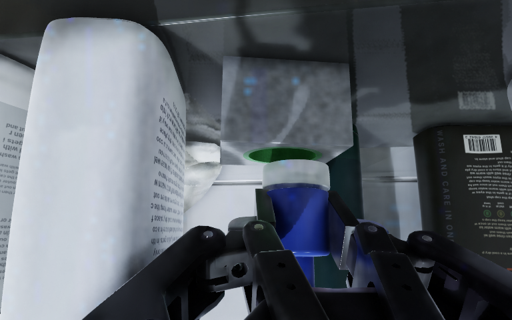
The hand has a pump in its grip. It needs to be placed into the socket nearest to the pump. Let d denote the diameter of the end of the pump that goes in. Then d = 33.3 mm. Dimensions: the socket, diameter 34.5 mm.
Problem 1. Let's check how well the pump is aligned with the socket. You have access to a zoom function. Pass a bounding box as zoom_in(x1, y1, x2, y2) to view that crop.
zoom_in(210, 110, 370, 270)
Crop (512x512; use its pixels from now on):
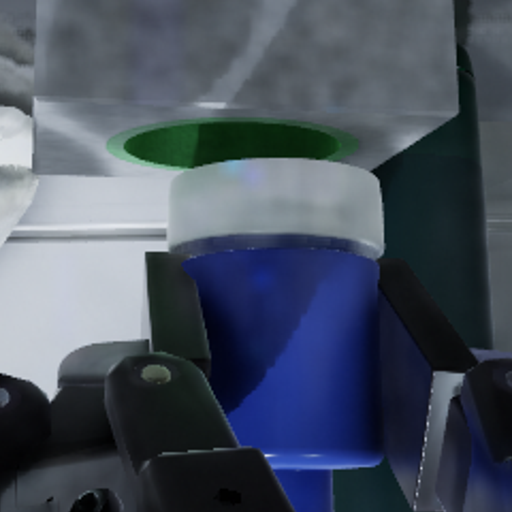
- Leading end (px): (273, 186)
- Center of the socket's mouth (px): (231, 148)
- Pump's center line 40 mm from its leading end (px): (278, 449)
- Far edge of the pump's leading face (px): (271, 211)
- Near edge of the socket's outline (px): (228, 121)
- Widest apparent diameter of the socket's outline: 216 px
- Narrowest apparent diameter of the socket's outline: 48 px
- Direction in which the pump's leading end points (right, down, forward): [0.01, -0.96, 0.28]
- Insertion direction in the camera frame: [0.01, -0.98, 0.21]
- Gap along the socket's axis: 6.5 mm
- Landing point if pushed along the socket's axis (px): (272, 146)
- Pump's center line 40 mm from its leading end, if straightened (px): (277, 449)
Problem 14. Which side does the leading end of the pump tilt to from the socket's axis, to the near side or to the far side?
Far side
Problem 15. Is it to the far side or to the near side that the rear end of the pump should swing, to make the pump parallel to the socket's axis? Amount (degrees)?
Far side, 4 degrees
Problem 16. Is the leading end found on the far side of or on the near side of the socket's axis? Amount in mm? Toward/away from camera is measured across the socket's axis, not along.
Near side, 0.7 mm
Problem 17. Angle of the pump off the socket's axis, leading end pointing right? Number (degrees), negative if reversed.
0
